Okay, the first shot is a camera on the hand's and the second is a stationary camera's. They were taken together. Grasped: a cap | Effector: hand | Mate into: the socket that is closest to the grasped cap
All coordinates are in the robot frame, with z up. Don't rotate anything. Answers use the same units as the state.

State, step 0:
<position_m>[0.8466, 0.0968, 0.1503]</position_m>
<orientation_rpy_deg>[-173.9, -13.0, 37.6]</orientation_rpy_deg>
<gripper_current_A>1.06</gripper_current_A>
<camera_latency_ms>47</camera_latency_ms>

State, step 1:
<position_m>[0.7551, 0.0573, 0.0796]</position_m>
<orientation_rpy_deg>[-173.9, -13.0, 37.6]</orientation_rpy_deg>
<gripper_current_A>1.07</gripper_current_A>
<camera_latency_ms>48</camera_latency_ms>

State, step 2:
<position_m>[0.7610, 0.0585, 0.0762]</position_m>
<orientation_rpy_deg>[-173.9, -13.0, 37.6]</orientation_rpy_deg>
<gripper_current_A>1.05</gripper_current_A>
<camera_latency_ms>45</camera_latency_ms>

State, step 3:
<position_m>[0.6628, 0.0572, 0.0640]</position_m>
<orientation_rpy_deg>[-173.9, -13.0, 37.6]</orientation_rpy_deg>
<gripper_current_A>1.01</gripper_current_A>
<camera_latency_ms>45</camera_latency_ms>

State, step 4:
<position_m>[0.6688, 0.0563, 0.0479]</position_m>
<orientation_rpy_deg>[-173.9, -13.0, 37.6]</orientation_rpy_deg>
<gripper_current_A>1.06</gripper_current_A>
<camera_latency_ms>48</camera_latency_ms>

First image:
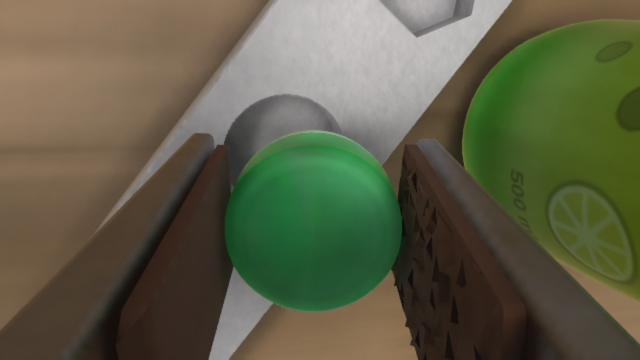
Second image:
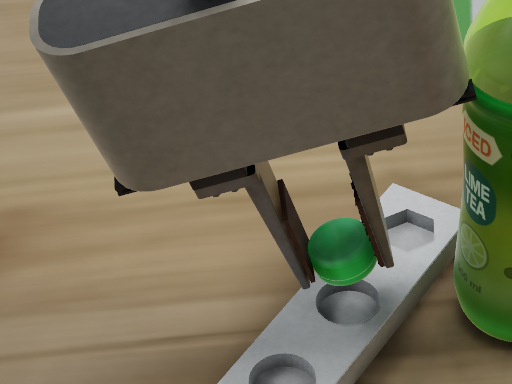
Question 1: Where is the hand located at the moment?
[0.6688, 0.0563, 0.0479]
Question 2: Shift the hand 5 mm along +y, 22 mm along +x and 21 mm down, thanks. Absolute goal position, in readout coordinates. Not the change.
[0.6908, 0.0613, 0.0269]
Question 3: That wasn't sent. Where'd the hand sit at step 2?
[0.7610, 0.0585, 0.0762]
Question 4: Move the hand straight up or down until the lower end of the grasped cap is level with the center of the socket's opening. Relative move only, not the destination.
[0.0000, 0.0000, -0.0290]
